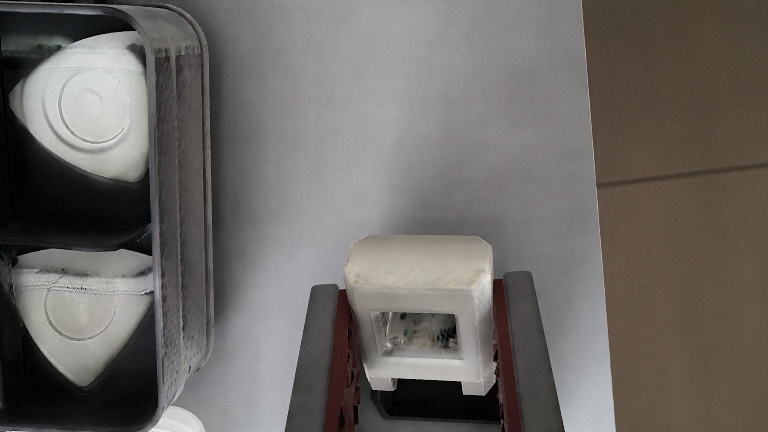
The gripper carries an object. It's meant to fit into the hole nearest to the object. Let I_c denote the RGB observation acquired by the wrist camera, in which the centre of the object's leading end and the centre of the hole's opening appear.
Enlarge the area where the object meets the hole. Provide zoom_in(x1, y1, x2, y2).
zoom_in(290, 92, 630, 432)
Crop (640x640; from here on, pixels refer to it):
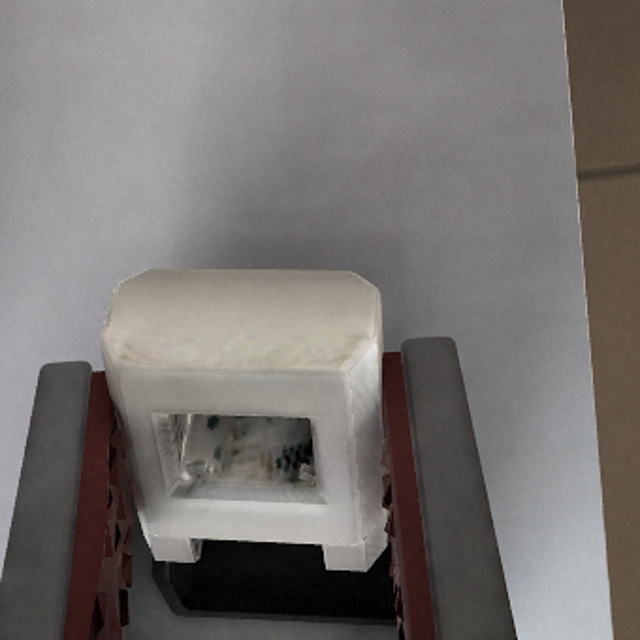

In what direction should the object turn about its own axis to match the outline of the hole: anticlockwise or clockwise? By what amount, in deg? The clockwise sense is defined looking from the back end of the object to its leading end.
Anticlockwise, 5.9°

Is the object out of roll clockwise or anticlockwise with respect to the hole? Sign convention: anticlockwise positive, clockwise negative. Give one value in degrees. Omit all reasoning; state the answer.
-5.9

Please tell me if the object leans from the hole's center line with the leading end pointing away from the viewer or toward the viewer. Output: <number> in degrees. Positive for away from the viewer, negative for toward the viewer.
-2.4

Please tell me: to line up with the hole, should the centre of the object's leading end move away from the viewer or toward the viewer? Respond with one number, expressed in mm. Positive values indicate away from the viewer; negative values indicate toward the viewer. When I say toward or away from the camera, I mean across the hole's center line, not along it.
0.6

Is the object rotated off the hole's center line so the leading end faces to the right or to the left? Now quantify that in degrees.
Right, 7.6°

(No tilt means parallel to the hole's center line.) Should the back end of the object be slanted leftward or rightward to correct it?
It should be slanted rightward.

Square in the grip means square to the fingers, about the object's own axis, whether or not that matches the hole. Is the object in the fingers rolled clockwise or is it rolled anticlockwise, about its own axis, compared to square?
Clockwise

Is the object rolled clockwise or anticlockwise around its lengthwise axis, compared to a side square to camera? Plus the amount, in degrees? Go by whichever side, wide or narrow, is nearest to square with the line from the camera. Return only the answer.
Clockwise, 12.9°
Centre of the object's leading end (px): (267, 533)
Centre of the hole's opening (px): (291, 553)
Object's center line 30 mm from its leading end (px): (239, 338)
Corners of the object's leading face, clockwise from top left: (160, 490), (389, 499), (383, 579), (143, 567)
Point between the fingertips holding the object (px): (252, 414)
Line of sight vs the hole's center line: 35.3°
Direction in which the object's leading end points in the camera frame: [0.13, 0.77, 0.63]
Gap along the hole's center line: 4.3 mm
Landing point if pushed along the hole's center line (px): (266, 555)
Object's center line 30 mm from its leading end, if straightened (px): (279, 349)
